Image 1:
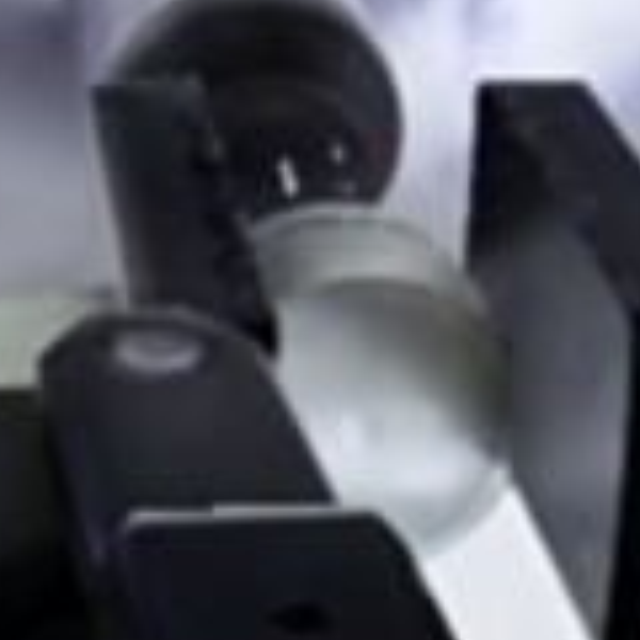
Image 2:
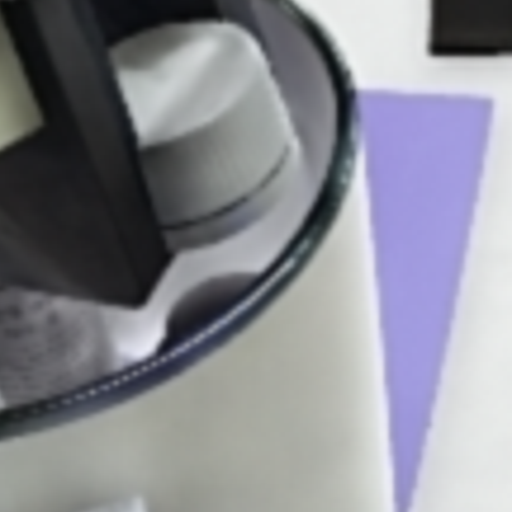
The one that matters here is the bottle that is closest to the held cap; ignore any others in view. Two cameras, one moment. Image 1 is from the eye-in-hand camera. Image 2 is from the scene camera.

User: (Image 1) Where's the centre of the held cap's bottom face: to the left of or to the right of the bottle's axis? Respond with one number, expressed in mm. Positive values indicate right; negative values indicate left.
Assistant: -0.1

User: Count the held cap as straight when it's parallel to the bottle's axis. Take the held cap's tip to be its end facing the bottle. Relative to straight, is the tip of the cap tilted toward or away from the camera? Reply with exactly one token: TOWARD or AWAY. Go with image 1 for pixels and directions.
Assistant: AWAY
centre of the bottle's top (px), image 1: [274, 200]
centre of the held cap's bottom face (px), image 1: [325, 352]
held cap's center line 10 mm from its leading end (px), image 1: [353, 410]
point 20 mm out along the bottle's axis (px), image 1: [323, 339]
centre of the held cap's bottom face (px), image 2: [200, 182]
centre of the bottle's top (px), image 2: [234, 322]
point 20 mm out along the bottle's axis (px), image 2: [207, 196]
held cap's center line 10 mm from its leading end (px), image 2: [167, 107]
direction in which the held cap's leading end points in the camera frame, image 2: [0.33, 0.80, 0.51]
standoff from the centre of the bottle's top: 22.2 mm
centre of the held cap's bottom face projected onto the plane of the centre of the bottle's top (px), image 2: [230, 323]
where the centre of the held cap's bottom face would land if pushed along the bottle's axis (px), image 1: [271, 196]
